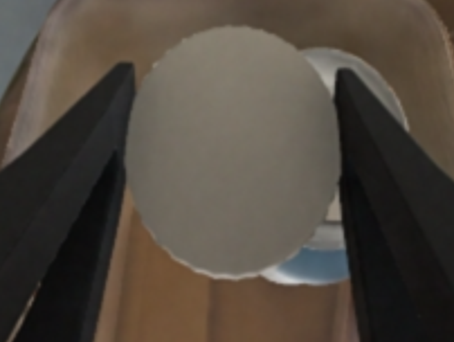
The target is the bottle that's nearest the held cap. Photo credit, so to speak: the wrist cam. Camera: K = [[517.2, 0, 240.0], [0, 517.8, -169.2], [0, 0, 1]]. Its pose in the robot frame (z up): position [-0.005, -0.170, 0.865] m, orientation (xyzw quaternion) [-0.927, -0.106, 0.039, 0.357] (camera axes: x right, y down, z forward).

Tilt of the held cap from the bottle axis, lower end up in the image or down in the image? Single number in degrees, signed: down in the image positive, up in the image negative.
0.2
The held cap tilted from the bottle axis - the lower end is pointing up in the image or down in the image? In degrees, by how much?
0.2° down
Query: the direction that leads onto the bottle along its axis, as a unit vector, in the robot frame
[0.00, 0.00, -1.00]
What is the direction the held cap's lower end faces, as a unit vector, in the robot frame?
[0.00, 0.00, -1.00]
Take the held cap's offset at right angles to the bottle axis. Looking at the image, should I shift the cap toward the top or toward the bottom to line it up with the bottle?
Shift it toward the top of the image.
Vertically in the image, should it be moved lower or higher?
Higher
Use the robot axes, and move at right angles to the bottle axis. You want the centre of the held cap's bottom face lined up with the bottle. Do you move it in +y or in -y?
+y
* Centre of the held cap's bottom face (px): (233, 148)
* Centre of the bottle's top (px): (329, 128)
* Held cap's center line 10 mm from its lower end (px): (233, 137)
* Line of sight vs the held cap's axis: 10.8°
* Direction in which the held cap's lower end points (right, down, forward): [-0.01, 0.67, 0.74]
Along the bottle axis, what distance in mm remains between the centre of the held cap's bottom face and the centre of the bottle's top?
Can't tell exactly from nearly end-on: probably 0 to 6 mm. A look from the side would help.
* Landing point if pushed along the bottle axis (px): (233, 150)
